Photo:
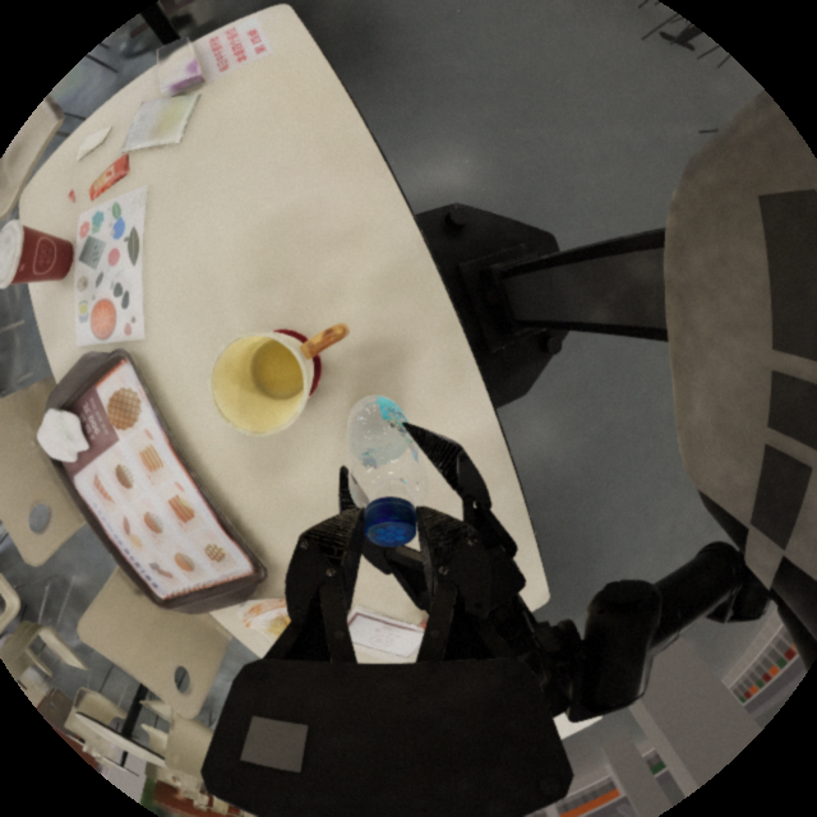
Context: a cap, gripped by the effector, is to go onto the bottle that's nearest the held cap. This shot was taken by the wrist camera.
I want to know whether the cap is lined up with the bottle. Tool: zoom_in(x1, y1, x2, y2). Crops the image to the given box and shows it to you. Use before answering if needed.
zoom_in(320, 450, 450, 580)
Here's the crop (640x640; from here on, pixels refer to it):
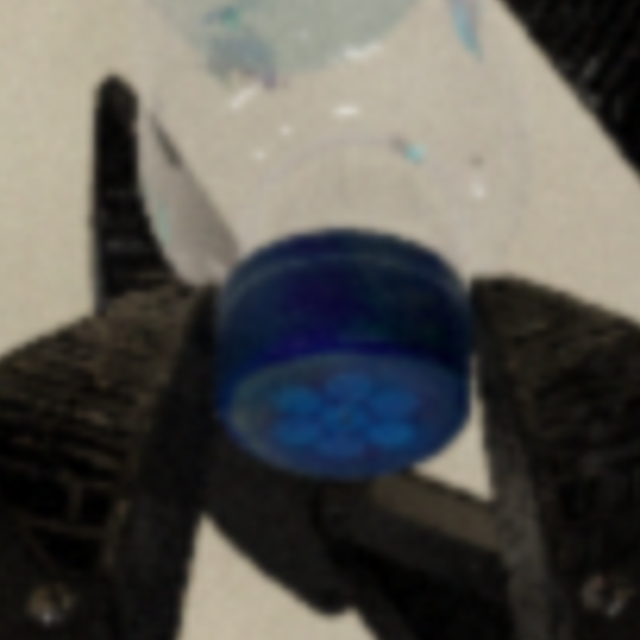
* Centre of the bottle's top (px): (368, 292)
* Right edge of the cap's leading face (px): (470, 295)
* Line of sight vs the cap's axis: 53 degrees
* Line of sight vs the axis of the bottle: 33 degrees
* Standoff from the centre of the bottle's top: 7.8 mm
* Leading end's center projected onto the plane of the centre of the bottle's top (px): (337, 273)
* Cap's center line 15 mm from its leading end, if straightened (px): (358, 375)
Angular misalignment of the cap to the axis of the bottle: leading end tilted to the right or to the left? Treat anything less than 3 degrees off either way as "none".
Right
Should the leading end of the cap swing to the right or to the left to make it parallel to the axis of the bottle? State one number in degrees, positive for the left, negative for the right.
9
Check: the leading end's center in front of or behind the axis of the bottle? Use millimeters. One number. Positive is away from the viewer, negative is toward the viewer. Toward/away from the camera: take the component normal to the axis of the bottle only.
-3.8
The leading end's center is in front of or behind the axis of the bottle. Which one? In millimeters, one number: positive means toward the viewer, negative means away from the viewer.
3.8
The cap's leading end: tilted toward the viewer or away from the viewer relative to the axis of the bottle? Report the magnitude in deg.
Toward, 19 degrees
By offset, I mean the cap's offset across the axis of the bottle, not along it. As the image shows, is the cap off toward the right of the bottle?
No
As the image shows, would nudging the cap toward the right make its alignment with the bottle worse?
No
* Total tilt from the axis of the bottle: 21 degrees
